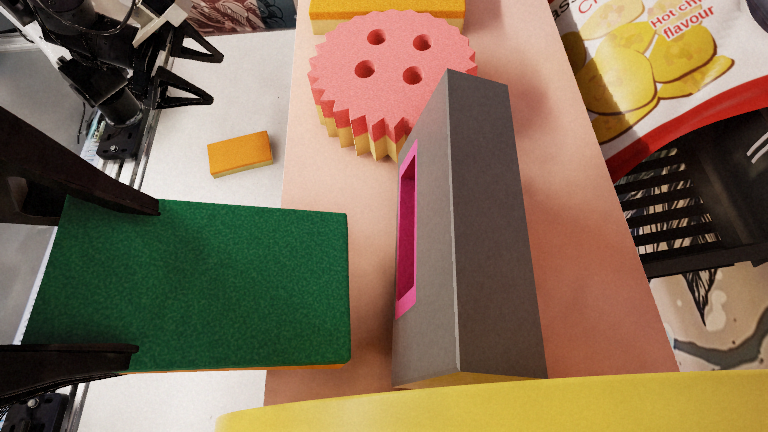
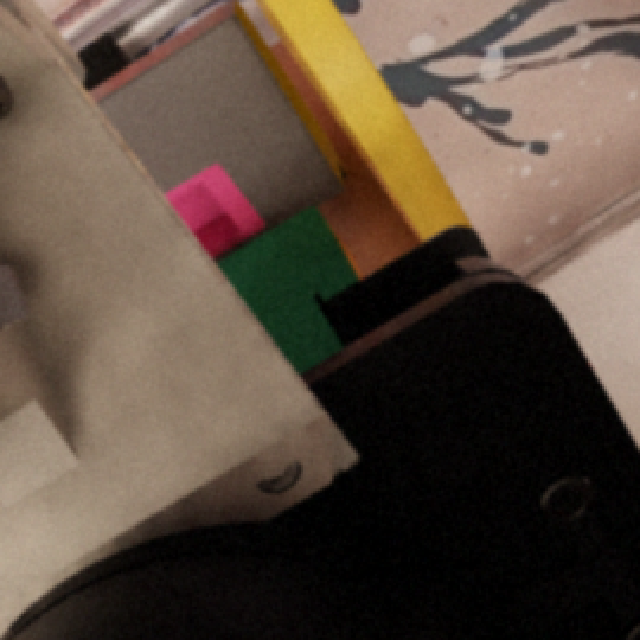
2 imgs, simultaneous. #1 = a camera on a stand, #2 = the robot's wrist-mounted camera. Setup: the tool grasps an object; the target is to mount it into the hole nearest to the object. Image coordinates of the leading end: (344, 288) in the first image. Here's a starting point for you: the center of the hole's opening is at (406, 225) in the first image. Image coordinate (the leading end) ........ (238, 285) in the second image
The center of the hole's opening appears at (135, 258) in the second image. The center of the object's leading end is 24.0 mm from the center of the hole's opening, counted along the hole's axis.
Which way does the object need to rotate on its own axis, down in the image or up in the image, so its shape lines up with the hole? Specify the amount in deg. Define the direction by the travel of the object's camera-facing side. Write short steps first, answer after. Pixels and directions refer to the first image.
Across its leading end, its midline runs from (343, 222) to (346, 366)
Matched to the hole, that would run from (343, 222) to (346, 365)
So it's rolled about 1° down in the image
Final answer: 1° up

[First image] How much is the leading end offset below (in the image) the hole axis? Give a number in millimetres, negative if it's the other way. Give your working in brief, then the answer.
Leading end at (344, 288), hole at (406, 225)
Gap along the axis ≈ 24.0 mm
Pushed straight in, it lands at (394, 294)
Its miss has a component of 70.8 px down in the image
Scale that way ≈ 2.1 px/mm
Offset = 70.8 / 2.1 = 33.7 mm
Final answer: +33.7

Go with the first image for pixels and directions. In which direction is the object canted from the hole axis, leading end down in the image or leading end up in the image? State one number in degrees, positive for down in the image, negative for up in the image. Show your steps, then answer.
Leading end at (344, 288)
50 mm back along its center line: (230, 286)
If it were straight, that would be at (232, 273)
The difference has a component of 11.5 px down in the image
At about 2.36 px/mm, that's 11.5 / 2.36 = 4.9 mm
Its rear end leans asin(4.9 / 50) = 6° that way, so its leading end points up in the image
Final answer: -6

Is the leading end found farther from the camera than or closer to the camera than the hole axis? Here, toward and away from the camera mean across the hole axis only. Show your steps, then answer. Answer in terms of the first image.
The first image: leading end at (344, 288), hole at (406, 225)
The second image: leading end at (238, 285), hole at (135, 258)
Let g be the gap along the axis, d the offset away from the first image's camera, and s the offset downward in the first image
s ≈ 33.7 mm
In the first image it looks 23.2 mm out along the axis: 0.96 g + 0.29 d - 0.03 s = 23.2
In the second image it looks 0.4 mm out along the axis: 0.45 g + 0.8 d - 0.4 s = 0.4
Solving: g = 24.1 mm, d = 3.8 mm
Final answer: Farther

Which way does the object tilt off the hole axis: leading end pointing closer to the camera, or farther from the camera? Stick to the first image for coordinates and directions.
Farther

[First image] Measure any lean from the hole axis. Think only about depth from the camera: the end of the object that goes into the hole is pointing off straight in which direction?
Away from the camera
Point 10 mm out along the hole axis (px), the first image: (386, 221)
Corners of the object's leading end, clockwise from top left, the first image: (348, 212), (352, 363), (341, 367), (339, 230)
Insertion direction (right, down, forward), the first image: [0.96, 0.17, 0.23]
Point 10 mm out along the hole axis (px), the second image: (131, 271)
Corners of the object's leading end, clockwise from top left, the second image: (124, 317), (315, 199), (350, 255), (163, 368)
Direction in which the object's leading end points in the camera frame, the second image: [-0.14, -0.35, 0.92]
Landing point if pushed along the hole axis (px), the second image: (238, 252)
